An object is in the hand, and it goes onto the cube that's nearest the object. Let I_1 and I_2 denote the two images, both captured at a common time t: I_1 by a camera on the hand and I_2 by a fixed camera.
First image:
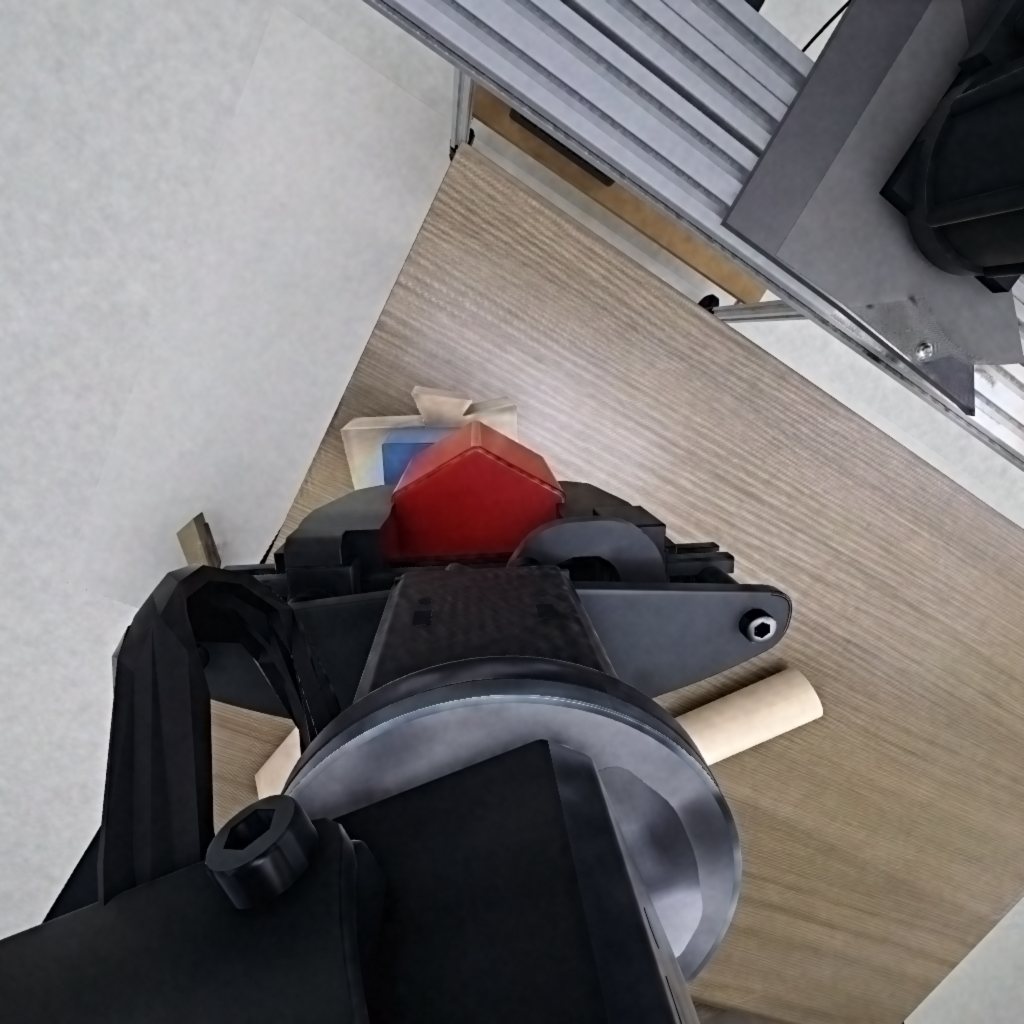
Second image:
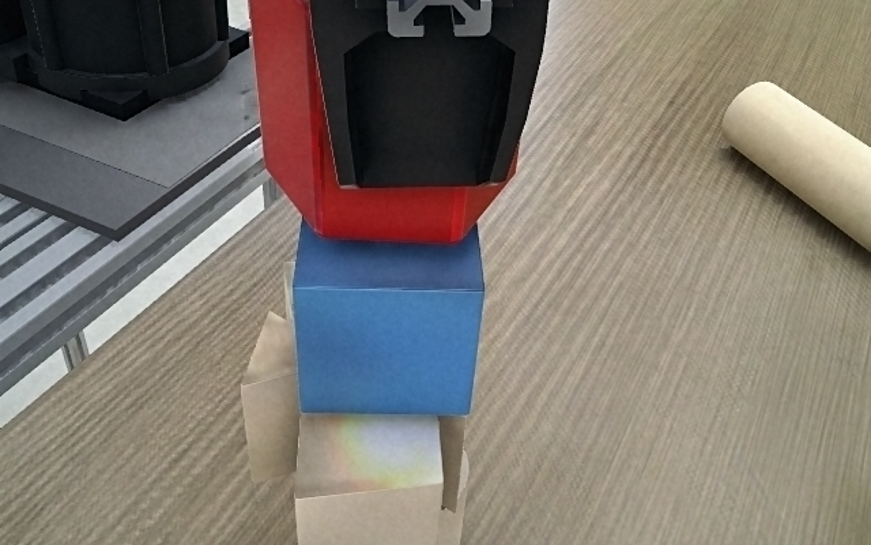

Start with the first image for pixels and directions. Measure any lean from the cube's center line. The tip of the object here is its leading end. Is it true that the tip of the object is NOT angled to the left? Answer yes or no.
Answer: yes
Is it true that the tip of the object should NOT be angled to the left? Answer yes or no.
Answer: no
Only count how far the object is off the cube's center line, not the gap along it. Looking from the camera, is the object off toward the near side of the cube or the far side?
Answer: Far side
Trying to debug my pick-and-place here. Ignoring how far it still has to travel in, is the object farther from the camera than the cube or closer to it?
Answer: Farther
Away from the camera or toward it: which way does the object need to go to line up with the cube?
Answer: toward
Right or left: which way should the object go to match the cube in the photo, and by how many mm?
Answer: Left, 12.8 mm
